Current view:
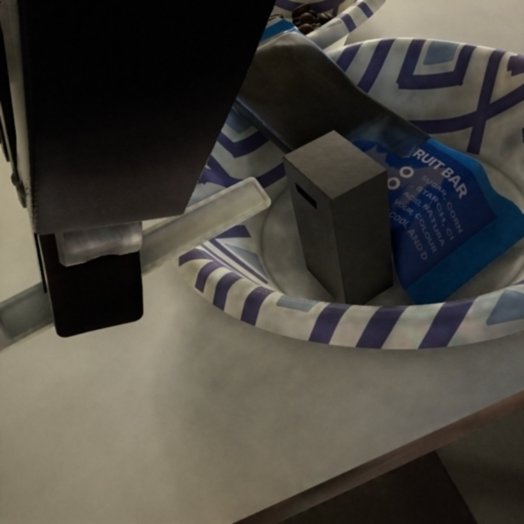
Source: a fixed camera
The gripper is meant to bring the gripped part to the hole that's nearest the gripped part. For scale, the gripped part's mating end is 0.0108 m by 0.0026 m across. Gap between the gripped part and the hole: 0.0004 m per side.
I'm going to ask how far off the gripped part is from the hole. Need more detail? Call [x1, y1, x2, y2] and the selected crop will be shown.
[130, 50, 360, 280]
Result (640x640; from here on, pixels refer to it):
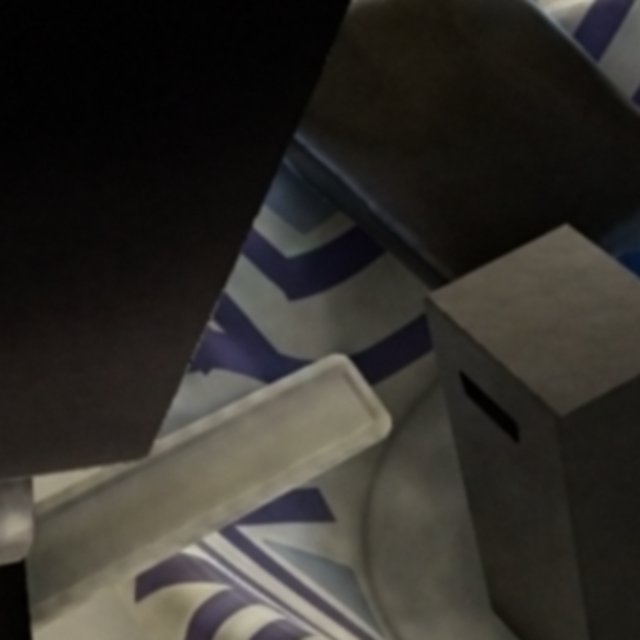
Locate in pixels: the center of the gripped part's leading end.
x=369, y=391
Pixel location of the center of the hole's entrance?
x=489, y=407
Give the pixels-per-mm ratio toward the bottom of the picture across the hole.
9.7
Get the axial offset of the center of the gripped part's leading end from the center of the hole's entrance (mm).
10.9 mm
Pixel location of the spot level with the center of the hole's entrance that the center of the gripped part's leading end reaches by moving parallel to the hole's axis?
x=461, y=343
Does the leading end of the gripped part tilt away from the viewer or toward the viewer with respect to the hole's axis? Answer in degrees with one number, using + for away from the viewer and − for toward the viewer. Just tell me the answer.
0
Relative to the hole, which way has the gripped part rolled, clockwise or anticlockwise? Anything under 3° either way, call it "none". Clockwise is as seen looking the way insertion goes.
Clockwise
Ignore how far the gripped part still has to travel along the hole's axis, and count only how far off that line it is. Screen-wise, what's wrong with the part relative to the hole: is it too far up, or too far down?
It's too far up on the screen.
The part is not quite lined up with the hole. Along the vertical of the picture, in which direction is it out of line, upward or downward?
Upward
